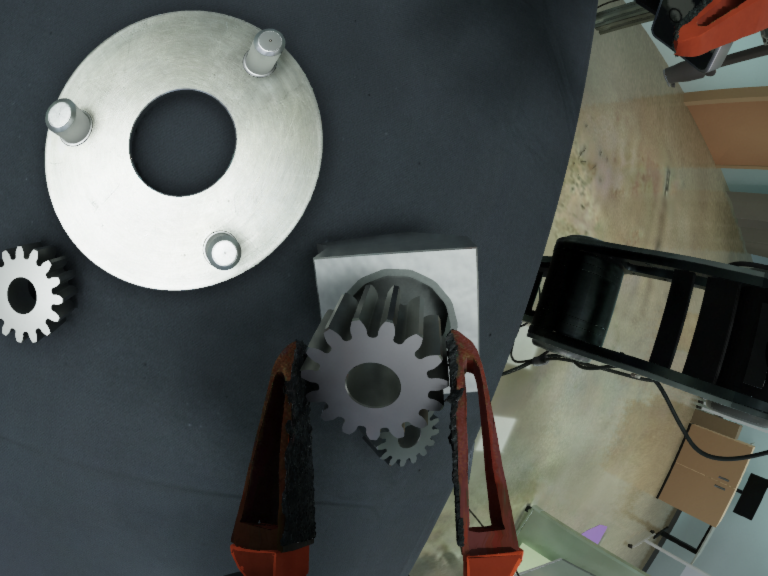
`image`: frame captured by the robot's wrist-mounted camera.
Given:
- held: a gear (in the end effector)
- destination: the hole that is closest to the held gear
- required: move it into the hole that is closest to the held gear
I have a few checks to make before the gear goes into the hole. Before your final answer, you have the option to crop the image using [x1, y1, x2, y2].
[280, 190, 510, 420]
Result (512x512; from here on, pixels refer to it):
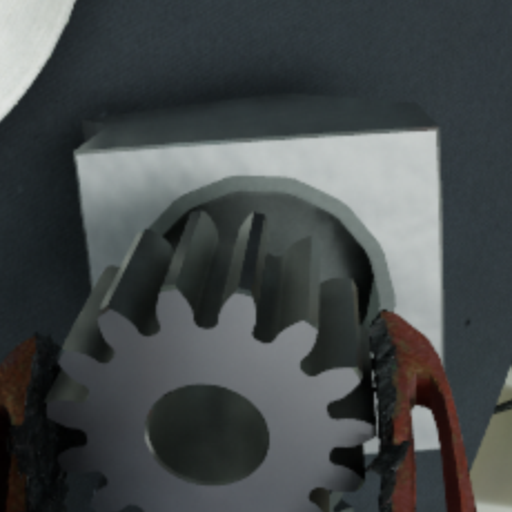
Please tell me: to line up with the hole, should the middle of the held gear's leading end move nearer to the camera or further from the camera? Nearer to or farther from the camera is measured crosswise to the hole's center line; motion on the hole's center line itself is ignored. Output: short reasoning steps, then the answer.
Leading end at (227,339), hole at (258,308)
Gap along the axis ≈ 27.4 mm
Pushed straight in, it lands at (239,280)
Its miss has a component of 24.0 px nearer to the camera
Scale that way ≈ 5.19 px/mm
Offset = 24.0 / 5.19 = 4.6 mm
Answer: further
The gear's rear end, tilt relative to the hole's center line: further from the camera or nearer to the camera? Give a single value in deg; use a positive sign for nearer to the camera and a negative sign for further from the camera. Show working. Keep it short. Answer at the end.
If it were straight, the gear would be seen about 23° from end-on
It's seen about 30° from end-on
Its rear end leans 30 - 23 = 7° further from the camera, so its leading end points nearer to the camera
Answer: -7
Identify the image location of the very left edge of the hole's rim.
(139,287)
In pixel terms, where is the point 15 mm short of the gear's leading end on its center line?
(215,393)
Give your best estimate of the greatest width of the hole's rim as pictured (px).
240
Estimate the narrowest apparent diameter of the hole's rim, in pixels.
223
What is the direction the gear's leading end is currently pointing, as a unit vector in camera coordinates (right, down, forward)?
[0.10, -0.36, 0.93]
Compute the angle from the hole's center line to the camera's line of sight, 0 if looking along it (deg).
21
